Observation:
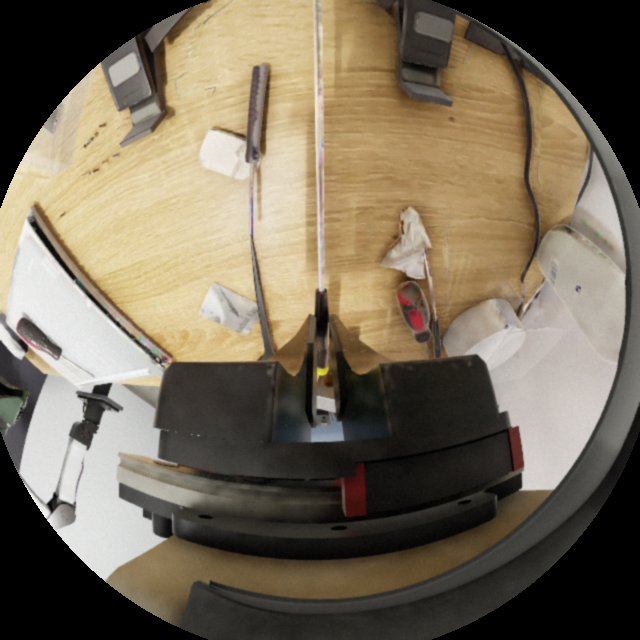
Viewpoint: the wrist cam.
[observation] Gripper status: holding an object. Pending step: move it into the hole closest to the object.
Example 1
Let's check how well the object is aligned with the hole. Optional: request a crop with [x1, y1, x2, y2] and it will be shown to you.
[260, 330, 360, 430]
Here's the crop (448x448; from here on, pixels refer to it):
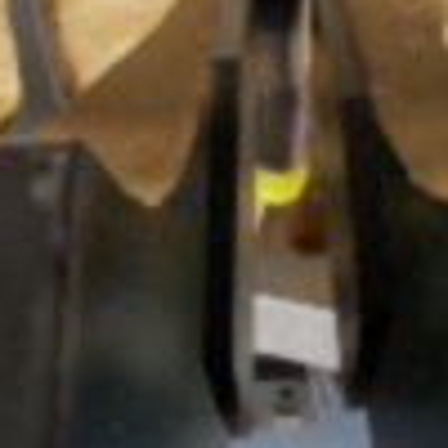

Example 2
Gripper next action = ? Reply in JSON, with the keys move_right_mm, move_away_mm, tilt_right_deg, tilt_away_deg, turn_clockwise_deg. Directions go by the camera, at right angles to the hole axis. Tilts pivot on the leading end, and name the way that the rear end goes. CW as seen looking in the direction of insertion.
{"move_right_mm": 6.2, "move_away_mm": -5.9, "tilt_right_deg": -1, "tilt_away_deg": 0, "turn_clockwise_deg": 0}

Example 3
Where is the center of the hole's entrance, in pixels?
(312, 226)

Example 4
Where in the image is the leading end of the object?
(278, 183)

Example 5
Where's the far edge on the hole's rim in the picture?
(311, 199)

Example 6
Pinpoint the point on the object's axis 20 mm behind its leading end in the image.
(277, 124)

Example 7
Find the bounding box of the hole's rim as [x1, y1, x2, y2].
[281, 199, 343, 254]

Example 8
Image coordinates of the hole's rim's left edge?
(281, 226)

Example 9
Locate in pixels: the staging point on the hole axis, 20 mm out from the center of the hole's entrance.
(313, 173)

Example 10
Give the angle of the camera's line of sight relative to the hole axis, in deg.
27
